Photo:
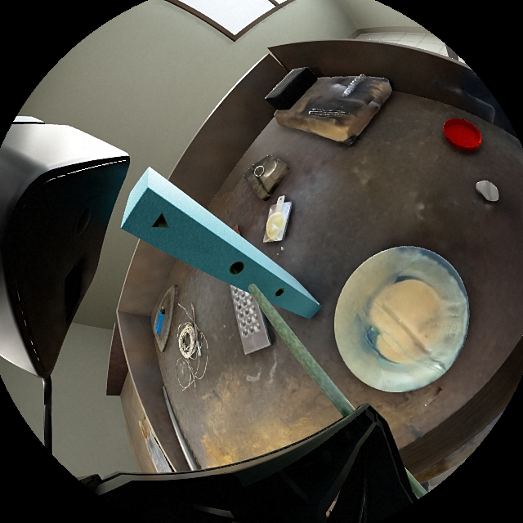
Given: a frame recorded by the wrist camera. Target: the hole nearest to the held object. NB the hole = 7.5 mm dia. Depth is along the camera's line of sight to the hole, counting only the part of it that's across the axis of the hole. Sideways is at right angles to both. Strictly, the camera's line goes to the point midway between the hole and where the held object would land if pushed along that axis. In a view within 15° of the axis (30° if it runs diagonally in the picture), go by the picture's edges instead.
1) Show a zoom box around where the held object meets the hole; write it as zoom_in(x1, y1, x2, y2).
zoom_in(200, 240, 300, 340)
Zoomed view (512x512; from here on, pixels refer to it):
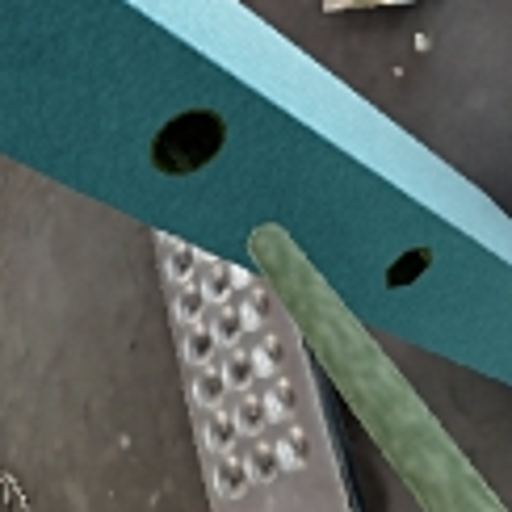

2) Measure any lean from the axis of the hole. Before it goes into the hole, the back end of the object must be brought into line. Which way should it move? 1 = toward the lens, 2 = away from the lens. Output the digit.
1

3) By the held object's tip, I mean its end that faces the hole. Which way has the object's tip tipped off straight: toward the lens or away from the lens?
Toward the lens, by 3°.

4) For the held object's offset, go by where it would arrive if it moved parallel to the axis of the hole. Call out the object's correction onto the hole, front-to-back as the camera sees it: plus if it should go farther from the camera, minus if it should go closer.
-2 mm

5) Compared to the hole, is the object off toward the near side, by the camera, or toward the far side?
Toward the far side, 2 mm.

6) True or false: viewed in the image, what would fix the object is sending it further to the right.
False

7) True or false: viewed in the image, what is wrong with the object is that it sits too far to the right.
True

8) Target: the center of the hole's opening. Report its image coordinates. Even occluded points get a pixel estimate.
[188, 142]

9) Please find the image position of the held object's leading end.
[259, 232]

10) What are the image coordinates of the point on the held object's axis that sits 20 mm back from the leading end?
[372, 386]

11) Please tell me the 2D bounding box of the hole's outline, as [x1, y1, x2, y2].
[155, 112, 221, 171]

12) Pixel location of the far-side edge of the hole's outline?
[203, 163]

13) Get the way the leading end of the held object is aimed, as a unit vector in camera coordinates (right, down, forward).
[-0.51, -0.59, 0.63]

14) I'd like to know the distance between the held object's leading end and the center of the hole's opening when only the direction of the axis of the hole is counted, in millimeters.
13 mm

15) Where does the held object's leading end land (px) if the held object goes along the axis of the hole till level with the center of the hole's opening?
[201, 149]

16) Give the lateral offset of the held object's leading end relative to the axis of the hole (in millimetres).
2 mm
